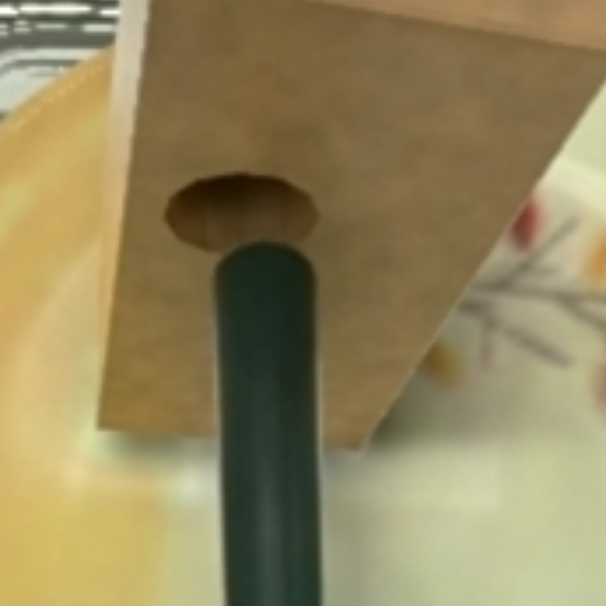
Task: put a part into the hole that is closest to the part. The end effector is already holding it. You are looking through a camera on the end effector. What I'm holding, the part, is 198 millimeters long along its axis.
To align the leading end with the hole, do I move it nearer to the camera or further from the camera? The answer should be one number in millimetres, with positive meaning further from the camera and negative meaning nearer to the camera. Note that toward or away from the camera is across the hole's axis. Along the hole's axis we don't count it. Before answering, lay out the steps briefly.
Leading end at (263, 252), hole at (241, 217)
Gap along the axis ≈ 0.8 mm
Pushed straight in, it lands at (263, 246)
Its miss has a component of 28.7 px further from the camera
Scale that way ≈ 4.72 px/mm
Offset = 28.7 / 4.72 = 6.1 mm
=> -6.1
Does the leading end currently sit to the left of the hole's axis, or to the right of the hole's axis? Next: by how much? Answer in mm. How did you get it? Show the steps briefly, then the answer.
Leading end at (263, 252), hole at (241, 217)
Gap along the axis ≈ 0.8 mm
Pushed straight in, it lands at (263, 246)
Its miss has a component of 21.8 px to the right
Scale that way ≈ 8.01 px/mm
Offset = 21.8 / 8.01 = 2.7 mm
=> 2.7 mm right
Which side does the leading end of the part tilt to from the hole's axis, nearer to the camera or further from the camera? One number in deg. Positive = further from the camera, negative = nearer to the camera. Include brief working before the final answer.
If it were straight, the part would be seen about 58° from end-on
It's seen about 56° from end-on
Its rear end leans 58 - 56 = 2° nearer to the camera, so its leading end points further from the camera
=> 2
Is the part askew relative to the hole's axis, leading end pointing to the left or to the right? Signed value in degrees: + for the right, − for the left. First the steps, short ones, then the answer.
Leading end at (263, 252)
30 mm back along its center line: (269, 469)
If it were straight, that would be at (265, 473)
The difference has a component of 4.1 px to the right
At about 8.22 px/mm, that's 4.1 / 8.22 = 0.5 mm
Its rear end leans asin(0.5 / 30) = 1° that way, so its leading end points to the left
=> -1
